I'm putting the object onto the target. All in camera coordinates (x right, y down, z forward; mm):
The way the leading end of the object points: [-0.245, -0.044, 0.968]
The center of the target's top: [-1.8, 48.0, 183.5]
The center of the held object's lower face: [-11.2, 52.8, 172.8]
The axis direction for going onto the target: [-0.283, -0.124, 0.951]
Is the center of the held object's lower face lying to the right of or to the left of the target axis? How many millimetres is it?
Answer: 12 mm left

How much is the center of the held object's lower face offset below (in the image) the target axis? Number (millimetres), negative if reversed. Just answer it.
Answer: 3

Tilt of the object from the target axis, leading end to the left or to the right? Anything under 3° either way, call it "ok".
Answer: ok

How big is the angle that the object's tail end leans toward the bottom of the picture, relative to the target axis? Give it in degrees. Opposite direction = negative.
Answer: -5
